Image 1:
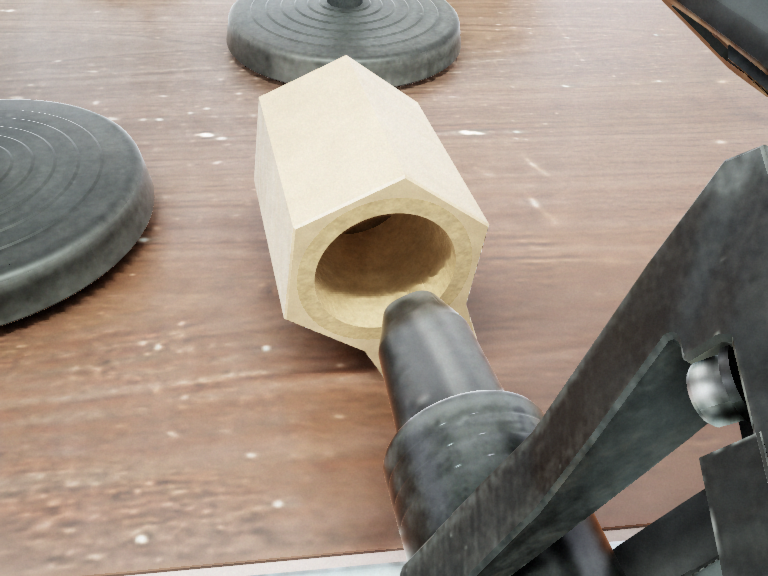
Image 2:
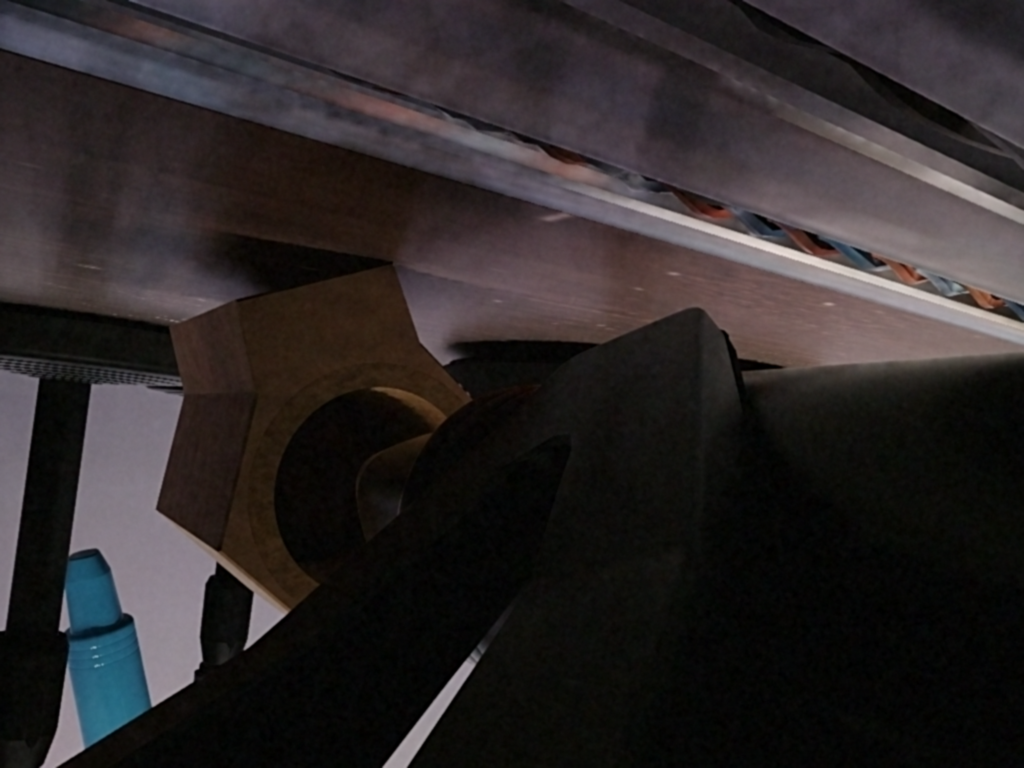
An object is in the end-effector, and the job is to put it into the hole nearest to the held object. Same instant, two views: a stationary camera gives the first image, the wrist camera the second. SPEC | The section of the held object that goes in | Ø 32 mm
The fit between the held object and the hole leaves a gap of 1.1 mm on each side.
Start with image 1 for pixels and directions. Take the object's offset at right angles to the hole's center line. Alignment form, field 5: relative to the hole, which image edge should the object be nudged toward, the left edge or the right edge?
Left edge

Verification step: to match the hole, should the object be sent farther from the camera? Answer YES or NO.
NO
